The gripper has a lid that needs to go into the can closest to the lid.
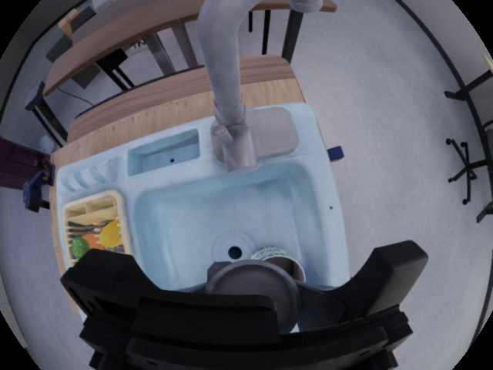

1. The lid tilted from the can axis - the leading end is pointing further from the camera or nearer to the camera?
further
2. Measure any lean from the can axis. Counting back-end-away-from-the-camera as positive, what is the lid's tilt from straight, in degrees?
-12.9 degrees
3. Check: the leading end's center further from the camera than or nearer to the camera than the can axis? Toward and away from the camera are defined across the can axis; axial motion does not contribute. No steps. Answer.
nearer
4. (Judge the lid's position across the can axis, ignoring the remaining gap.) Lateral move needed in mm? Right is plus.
23.9 mm
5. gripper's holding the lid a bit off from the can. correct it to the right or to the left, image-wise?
to the right
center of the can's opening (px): [276, 283]
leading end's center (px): [251, 304]
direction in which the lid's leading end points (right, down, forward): [0.02, 0.35, 0.94]
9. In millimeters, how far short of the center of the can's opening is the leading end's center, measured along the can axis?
Unclear from this far: probably 59 to 80 mm. A closer look would settle it.
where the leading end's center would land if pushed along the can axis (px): [250, 274]
